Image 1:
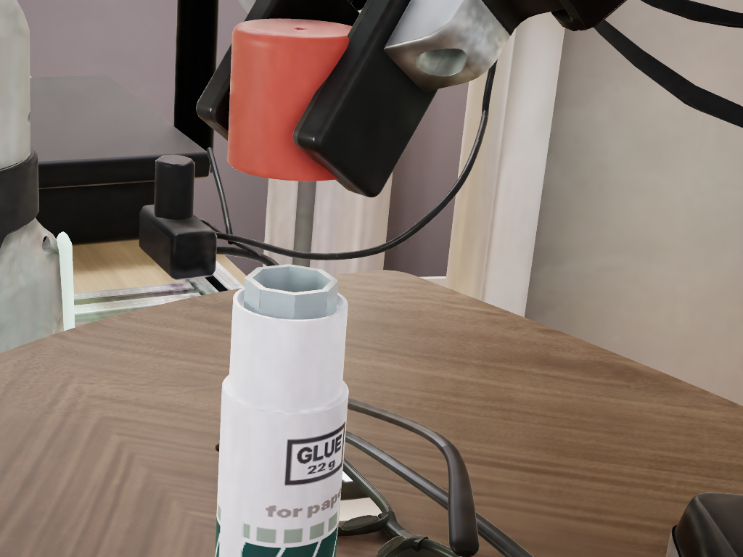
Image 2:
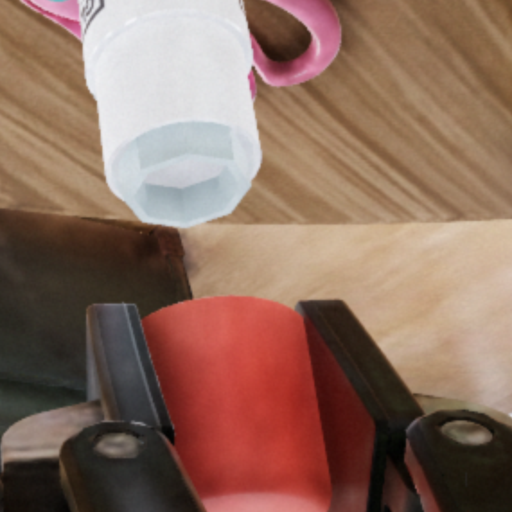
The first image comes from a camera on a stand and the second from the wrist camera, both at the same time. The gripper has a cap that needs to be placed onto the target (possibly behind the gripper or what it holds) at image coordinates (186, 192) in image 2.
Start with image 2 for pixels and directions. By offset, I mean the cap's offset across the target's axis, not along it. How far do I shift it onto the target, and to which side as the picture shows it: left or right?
0.6 mm to the left
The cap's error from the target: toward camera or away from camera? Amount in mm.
Away from camera, 2.0 mm.
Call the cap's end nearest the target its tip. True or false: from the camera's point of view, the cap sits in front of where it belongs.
False
